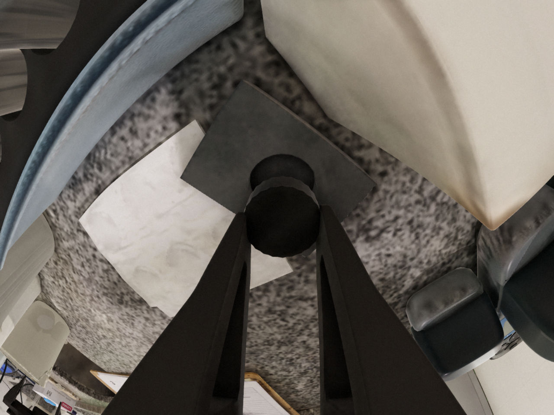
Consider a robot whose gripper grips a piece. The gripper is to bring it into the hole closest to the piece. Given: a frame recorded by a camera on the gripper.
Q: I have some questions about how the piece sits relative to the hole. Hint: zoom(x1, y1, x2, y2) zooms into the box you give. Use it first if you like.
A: zoom(220, 130, 360, 270)
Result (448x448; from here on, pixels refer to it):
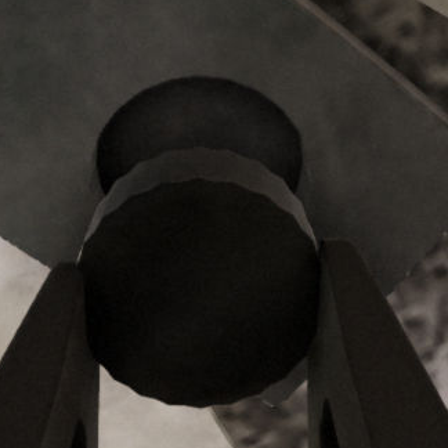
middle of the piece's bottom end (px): (200, 253)
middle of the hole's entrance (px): (199, 183)
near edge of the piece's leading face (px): (198, 143)
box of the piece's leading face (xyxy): [87, 143, 313, 351]
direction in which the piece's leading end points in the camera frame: [0.02, -0.39, 0.92]
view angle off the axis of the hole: 22.0°
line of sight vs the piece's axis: 23.3°
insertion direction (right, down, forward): [0.01, -0.45, 0.89]
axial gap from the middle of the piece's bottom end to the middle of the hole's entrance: 10.9 mm
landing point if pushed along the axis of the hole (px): (199, 213)
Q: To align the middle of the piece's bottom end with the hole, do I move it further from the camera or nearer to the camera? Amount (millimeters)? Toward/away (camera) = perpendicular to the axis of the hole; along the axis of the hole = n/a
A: 4.1 mm nearer
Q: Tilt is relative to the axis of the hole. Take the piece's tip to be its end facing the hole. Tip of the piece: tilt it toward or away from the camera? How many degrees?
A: Toward, 3.7°
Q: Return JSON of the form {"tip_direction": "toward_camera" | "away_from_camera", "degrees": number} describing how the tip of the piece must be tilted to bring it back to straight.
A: {"tip_direction": "toward_camera", "degrees": 3.7}
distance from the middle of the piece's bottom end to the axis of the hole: 4.1 mm
